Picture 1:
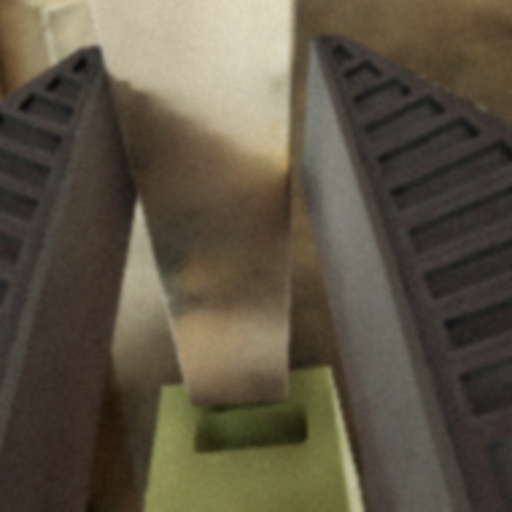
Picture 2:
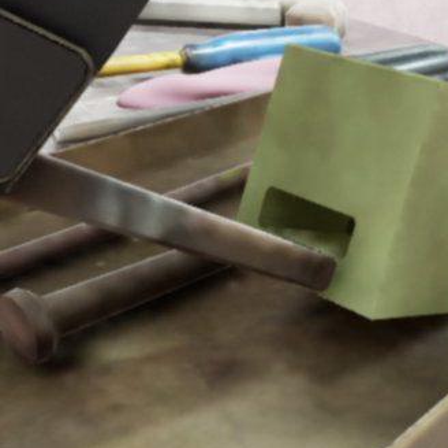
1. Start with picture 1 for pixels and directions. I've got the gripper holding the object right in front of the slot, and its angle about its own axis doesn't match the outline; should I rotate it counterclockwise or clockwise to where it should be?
Rotate it 3° clockwise.
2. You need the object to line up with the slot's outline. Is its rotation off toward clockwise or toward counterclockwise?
It's off toward counterclockwise.
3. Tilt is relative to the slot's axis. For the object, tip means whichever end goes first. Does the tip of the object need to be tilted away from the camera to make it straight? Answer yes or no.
no
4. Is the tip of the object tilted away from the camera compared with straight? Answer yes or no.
yes
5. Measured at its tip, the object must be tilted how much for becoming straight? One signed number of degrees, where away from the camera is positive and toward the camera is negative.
-12°
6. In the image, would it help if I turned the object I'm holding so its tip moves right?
Yes
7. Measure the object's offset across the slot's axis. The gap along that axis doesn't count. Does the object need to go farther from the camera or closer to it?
Closer to the camera, by 8.5 mm.
